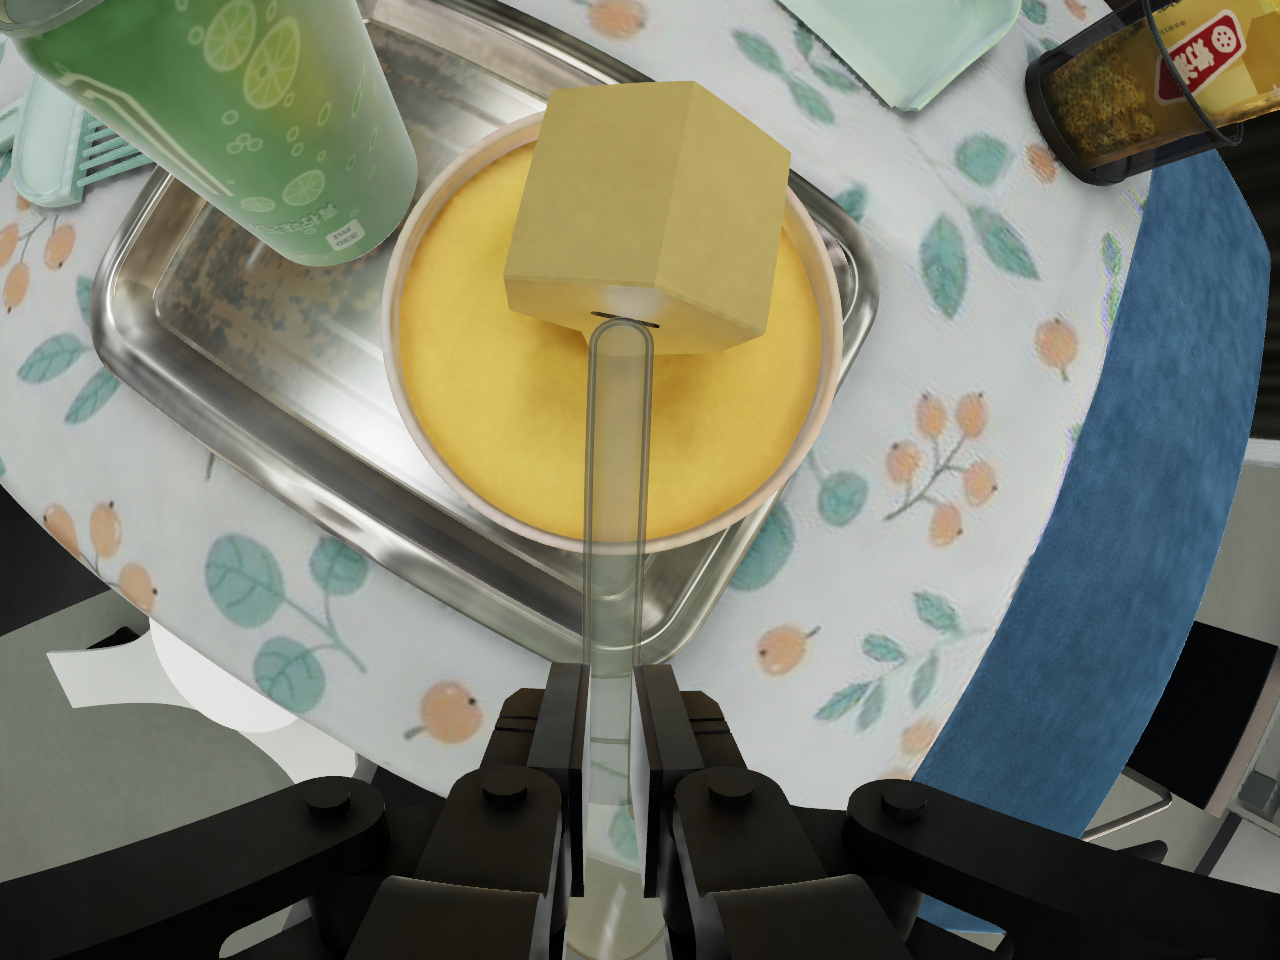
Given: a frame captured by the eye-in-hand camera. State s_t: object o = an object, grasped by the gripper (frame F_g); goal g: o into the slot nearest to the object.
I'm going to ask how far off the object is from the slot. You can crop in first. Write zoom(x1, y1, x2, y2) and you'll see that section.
zoom(490, 290, 730, 530)
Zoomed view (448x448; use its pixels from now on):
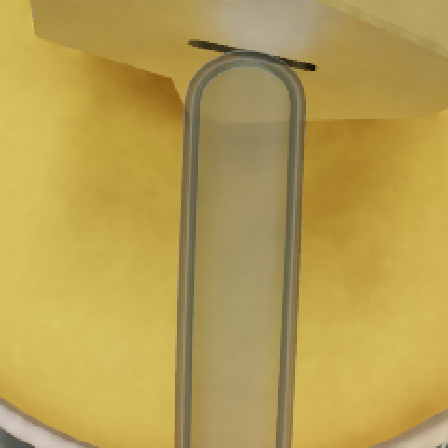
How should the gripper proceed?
Tilt the object's back end 8° left, pivoting on its leading end. Turn it 13° clockwise, as seen from its back end. Shift the object 1 mm right and 3 mm to the far side. Then slide it straight in.
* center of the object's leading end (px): (247, 51)
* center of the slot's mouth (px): (253, 55)
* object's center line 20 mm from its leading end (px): (239, 274)
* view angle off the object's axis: 76°
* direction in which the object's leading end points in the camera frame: [0.03, -1.00, -0.03]
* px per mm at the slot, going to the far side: 2.3
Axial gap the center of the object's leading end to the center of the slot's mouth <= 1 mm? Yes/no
yes
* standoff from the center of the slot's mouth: 0 mm
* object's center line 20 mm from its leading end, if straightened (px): (206, 271)
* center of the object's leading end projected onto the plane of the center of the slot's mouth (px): (247, 48)
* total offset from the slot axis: 3 mm
